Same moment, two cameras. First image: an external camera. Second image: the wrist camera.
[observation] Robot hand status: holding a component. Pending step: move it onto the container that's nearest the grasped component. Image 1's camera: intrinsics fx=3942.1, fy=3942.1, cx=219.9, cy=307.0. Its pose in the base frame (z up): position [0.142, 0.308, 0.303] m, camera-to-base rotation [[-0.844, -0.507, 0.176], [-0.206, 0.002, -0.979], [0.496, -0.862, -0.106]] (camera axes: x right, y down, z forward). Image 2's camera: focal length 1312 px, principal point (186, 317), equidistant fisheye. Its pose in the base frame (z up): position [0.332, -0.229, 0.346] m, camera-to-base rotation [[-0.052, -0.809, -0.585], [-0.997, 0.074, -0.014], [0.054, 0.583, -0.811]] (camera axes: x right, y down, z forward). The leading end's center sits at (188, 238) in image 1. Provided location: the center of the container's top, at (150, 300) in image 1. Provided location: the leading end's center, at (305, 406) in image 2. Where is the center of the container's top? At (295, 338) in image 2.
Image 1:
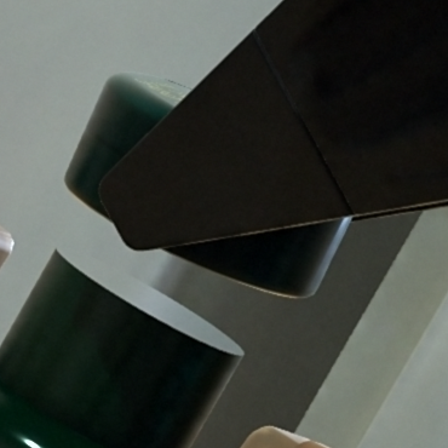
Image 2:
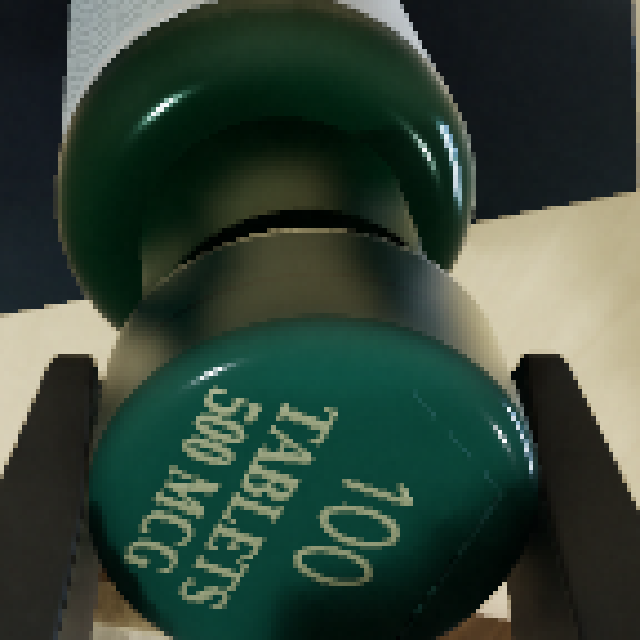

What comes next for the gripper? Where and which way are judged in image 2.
Swing the component's tail end 4 deg to the right and 5 deg further from the camera, pivoting on its leading end. Then guide it straight on.
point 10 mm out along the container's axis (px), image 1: (185, 240)
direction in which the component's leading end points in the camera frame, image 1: [-0.42, 0.89, 0.17]
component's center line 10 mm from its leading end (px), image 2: (310, 470)
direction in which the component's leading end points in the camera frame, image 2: [0.03, -0.53, 0.85]
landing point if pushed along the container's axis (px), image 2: (292, 341)
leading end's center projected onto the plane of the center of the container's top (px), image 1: (151, 301)

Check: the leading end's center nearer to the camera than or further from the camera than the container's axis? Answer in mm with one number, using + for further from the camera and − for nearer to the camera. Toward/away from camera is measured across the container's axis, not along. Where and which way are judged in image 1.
-0.4
